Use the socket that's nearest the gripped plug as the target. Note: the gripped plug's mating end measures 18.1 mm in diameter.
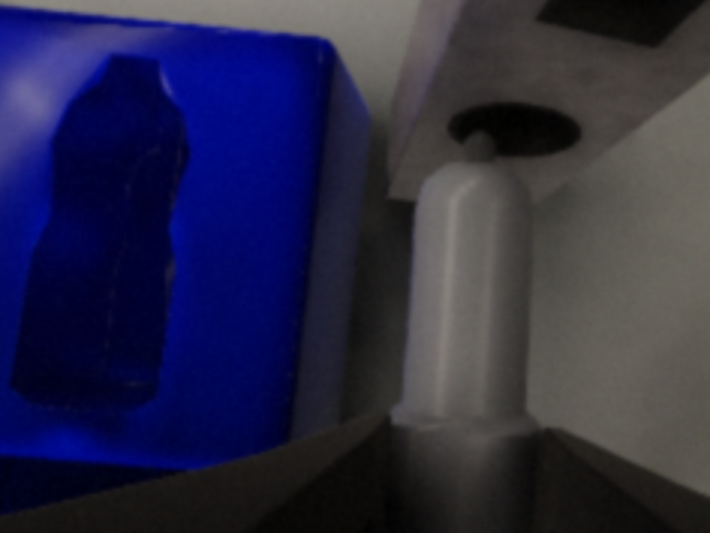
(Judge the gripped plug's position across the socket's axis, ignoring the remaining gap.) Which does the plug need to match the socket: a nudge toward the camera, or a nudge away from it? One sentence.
It needs a nudge away from the camera.

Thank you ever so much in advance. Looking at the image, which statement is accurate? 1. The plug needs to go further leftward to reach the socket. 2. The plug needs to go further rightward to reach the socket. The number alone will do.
2

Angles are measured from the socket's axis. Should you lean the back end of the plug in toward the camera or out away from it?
toward
